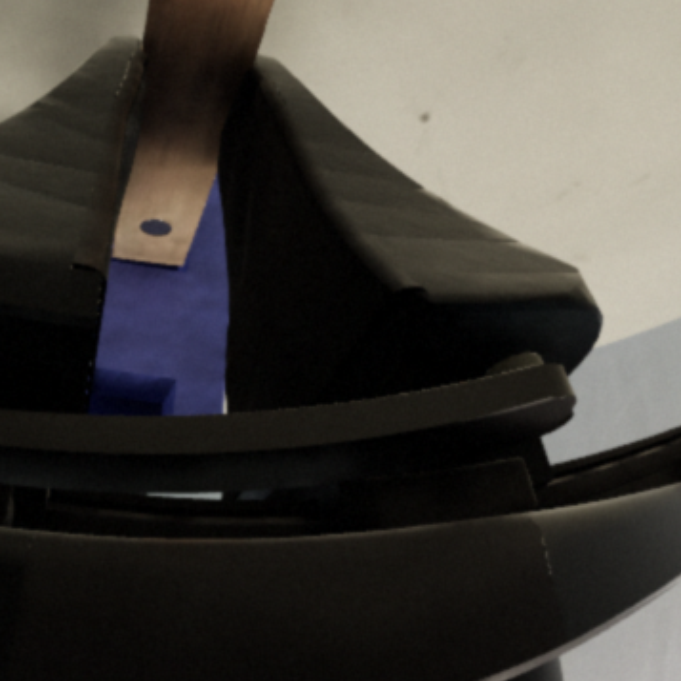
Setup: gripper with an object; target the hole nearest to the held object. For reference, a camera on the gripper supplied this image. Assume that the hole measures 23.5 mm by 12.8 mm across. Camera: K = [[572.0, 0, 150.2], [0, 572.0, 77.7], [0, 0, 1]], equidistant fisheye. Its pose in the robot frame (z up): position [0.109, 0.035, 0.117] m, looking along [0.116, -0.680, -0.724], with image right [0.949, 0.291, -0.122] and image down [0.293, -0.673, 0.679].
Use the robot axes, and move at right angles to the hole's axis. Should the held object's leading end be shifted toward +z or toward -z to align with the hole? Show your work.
Move to the right ≈ -1.5 mm, along [0.98, 0.18, 0.06]
Move further from the camera ≈ 2.1 mm, along [0.06, 0.01, -1.00]
z: -1.5 × 0.06 + 2.1 × -1.0 = -2.2 mm
So: -z

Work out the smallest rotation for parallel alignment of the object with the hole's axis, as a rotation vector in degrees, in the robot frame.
[0, 0, 0]

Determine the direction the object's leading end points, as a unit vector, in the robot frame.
[0.18, -0.98, 0.00]

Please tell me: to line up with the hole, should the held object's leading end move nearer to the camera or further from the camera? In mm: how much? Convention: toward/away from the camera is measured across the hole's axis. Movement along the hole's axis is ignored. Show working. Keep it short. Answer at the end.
Leading end at [148, 249], hole at [143, 243]
Gap along the axis ≈ 1.0 mm
Pushed straight in, it lands at [148, 251]
Its miss has a component of 7.0 px nearer to the camera
Scale that way ≈ 3.4 px/mm
Offset = 7.0 / 3.4 = 2.1 mm
So: Further, 2.1 mm

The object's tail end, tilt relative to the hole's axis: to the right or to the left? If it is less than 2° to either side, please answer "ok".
ok

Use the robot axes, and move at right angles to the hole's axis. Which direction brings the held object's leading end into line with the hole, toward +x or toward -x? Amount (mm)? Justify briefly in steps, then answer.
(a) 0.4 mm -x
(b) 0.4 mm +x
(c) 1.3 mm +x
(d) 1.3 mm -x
Move to the right ≈ -1.5 mm, along [0.98, 0.18, 0.06]
Move further from the camera ≈ 2.1 mm, along [0.06, 0.01, -1.00]
x: -1.5 × 0.98 + 2.1 × 0.06 = -1.3 mm
So: d

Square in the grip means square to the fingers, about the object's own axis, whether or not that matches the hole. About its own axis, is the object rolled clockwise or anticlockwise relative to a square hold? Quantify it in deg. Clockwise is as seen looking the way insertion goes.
0°

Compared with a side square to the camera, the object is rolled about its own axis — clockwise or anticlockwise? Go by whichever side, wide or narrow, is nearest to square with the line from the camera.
Anticlockwise

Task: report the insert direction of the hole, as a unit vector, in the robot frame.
[0.19, -0.98, 0.00]

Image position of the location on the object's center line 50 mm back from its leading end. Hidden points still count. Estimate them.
[179, 117]

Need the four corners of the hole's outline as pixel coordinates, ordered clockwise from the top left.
[102, 215], [191, 229], [187, 272], [93, 257]

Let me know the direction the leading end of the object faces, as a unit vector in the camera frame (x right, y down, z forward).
[-0.12, 0.71, 0.69]

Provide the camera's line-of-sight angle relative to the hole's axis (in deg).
30°

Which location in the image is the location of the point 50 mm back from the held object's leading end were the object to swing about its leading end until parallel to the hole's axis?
[177, 117]
